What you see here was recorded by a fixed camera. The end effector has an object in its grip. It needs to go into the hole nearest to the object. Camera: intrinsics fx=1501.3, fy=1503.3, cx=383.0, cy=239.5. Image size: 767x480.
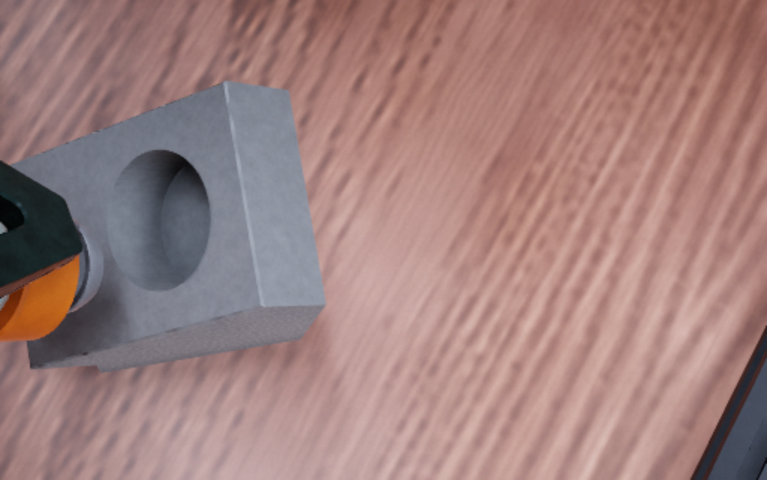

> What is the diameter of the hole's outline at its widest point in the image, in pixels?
142 px
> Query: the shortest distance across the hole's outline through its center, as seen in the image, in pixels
103 px
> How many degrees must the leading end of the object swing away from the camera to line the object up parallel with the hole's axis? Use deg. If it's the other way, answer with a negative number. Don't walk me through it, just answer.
1
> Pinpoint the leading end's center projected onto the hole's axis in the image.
(74, 217)
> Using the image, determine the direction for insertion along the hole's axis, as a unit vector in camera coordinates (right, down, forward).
[0.58, 0.01, 0.82]
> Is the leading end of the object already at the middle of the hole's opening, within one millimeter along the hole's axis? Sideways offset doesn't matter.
no
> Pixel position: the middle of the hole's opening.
(157, 220)
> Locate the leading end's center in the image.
(75, 265)
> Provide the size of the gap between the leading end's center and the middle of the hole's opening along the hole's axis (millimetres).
26.1 mm
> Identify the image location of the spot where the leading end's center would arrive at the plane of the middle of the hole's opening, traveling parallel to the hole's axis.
(159, 265)
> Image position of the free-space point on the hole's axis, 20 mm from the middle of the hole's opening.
(94, 218)
